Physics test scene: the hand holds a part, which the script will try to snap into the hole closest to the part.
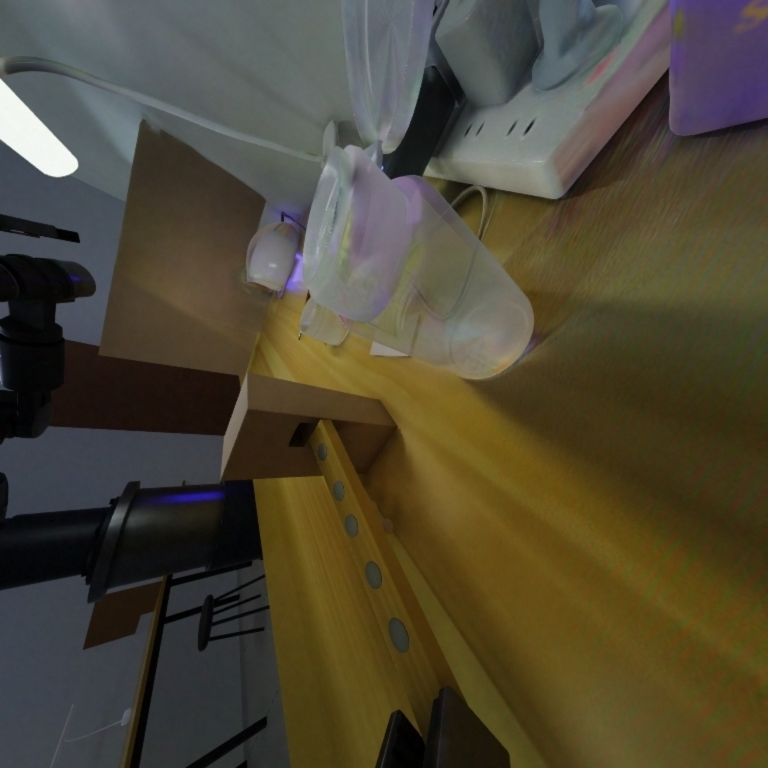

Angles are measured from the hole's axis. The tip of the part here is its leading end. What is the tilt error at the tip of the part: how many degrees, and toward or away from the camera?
8° toward the camera
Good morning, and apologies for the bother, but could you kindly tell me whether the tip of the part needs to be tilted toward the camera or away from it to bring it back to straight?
Away
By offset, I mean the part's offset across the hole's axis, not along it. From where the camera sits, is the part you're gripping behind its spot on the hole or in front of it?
In front
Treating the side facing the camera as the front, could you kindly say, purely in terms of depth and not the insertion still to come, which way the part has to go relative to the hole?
Toward the back
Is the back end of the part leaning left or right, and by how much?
Right, 4°
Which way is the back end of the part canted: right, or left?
It's canted right.
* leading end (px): [319, 428]
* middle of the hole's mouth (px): [301, 435]
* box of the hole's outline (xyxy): [287, 422, 316, 447]
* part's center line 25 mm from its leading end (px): [333, 461]
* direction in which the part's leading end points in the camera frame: [-0.49, -0.64, 0.59]
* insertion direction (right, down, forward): [-0.43, -0.56, 0.71]
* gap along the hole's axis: 3.0 mm
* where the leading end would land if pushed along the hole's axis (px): [318, 425]
